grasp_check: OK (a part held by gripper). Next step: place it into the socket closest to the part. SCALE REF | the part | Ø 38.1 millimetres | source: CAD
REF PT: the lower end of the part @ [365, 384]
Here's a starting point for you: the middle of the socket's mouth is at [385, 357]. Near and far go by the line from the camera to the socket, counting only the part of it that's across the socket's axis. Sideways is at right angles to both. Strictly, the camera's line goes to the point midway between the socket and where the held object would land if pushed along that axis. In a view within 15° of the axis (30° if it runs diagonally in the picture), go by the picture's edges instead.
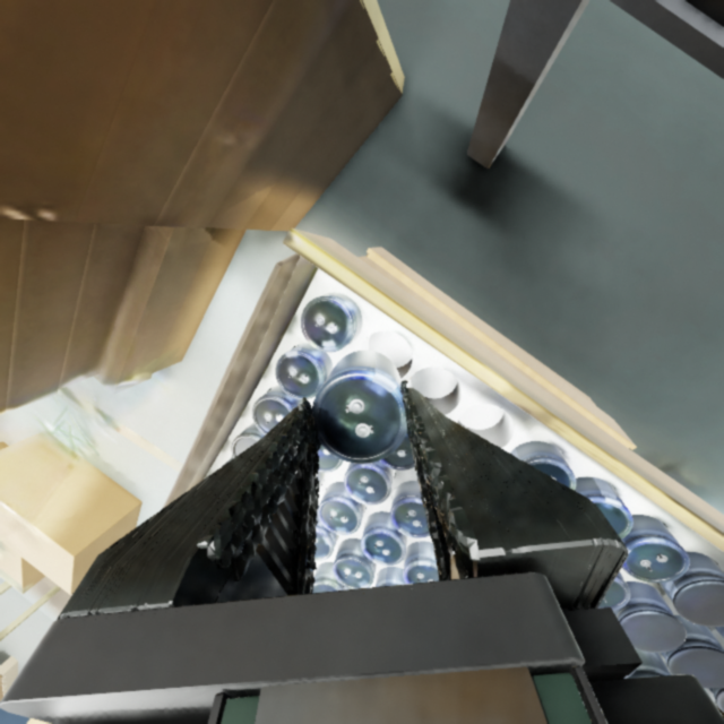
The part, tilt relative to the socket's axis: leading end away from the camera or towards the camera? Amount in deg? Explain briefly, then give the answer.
Leading end at [365, 384]
50 mm back along its center line: [360, 419]
If it were straight, that would be at [337, 431]
The difference has a component of 20.1 px towards the camera
At about 2.21 px/mm, that's 20.1 / 2.21 = 9.1 mm
Its back end leans asin(9.1 / 50) = 10° that way, so its leading end points away from the camera
=> away, 10 degrees
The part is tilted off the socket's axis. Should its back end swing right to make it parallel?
no
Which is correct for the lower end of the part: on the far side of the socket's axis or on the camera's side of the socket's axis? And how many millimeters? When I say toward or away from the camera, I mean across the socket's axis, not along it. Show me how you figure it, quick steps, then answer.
Leading end at [365, 384], socket at [385, 357]
Gap along the axis ≈ 61.7 mm
Pushed straight in, it lands at [383, 353]
Its miss has a component of 2.9 px towards the camera
Scale that way ≈ 1.3 px/mm
Offset = 2.9 / 1.3 = 2.2 mm
=> camera's side, 2.2 mm
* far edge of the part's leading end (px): [349, 414]
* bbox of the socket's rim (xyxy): [359, 331, 412, 382]
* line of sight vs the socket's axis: 19 degrees
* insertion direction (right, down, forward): [0.22, -0.30, 0.93]
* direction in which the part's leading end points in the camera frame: [0.05, -0.19, 0.98]
